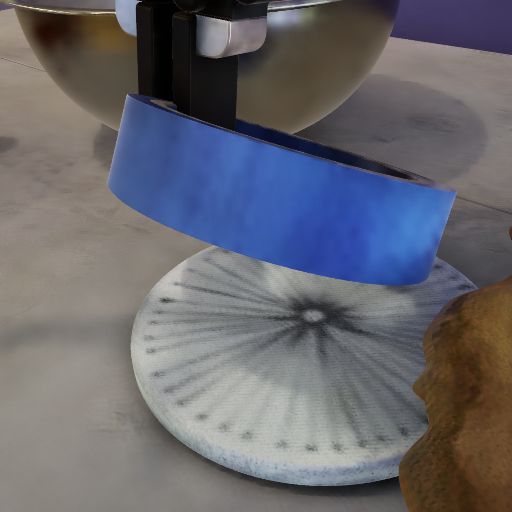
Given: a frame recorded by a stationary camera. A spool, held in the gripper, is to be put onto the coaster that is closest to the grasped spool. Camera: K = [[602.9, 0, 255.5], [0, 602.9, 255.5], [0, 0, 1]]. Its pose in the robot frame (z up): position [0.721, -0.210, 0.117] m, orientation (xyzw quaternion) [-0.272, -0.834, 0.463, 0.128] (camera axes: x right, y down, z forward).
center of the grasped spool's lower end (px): (270, 222)
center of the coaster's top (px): (313, 316)
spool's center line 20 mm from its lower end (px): (289, 155)
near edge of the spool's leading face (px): (284, 267)
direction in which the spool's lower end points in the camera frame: [-0.27, 0.93, 0.24]
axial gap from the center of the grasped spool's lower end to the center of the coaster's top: 21.8 mm
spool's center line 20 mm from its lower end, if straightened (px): (268, 158)
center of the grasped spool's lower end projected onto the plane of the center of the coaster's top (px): (271, 283)

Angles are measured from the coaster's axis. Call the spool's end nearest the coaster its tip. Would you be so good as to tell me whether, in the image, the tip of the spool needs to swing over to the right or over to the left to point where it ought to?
It needs to swing 17.2° over to the right.

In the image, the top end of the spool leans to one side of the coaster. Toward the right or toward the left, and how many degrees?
Toward the right, 17.2°

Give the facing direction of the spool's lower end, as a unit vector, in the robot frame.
[0.43, 0.07, -0.90]

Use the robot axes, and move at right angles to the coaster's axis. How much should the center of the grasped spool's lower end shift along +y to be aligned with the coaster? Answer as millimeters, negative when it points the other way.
+20.5

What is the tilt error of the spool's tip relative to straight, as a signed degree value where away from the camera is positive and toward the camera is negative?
-19.2°

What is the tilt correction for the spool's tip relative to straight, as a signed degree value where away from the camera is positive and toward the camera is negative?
+19.2°

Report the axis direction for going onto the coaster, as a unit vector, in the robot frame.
[0.00, 0.00, -1.00]

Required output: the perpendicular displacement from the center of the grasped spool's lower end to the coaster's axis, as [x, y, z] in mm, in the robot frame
[0.2, 20.5, 0.0]

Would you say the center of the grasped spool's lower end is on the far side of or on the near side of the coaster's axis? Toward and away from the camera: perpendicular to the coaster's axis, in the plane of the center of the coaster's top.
far side

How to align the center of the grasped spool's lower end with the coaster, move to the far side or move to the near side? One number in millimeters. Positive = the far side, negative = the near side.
-16.4
